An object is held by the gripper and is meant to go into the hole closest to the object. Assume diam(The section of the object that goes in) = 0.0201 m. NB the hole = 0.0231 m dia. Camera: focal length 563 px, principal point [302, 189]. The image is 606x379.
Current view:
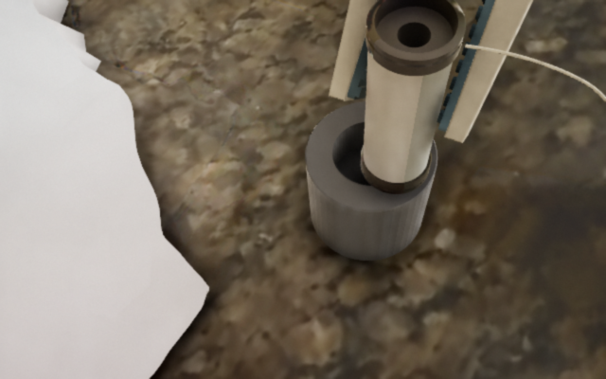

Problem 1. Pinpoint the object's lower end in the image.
[394, 165]
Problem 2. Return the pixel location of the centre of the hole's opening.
[370, 152]
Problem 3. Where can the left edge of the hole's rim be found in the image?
[332, 148]
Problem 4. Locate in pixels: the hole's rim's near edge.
[366, 185]
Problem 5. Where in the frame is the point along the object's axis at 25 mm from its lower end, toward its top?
[402, 116]
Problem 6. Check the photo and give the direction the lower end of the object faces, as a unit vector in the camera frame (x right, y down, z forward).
[0.07, 0.46, 0.88]
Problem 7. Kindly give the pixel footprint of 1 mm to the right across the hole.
3.3
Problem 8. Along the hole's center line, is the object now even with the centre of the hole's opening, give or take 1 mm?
yes
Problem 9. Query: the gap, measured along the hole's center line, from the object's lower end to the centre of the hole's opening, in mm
0.3 mm
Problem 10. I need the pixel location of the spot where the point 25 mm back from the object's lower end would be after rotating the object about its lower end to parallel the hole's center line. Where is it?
[402, 113]
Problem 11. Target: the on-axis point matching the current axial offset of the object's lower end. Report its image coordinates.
[370, 152]
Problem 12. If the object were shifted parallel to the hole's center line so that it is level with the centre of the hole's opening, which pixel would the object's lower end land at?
[394, 165]
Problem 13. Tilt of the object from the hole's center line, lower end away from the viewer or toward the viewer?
away
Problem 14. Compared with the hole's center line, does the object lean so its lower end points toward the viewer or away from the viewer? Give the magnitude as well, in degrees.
away, 2°
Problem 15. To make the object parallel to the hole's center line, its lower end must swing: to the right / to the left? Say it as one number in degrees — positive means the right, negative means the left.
0
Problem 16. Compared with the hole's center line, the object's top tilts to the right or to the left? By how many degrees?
0°
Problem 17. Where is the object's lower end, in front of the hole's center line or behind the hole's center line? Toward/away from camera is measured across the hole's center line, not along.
in front
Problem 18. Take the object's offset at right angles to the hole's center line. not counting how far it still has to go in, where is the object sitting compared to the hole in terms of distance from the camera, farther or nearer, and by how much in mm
nearer, 3.8 mm
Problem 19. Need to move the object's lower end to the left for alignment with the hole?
yes
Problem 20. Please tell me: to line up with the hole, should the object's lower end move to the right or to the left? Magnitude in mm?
left, 7.5 mm
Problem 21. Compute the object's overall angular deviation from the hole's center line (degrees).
2°
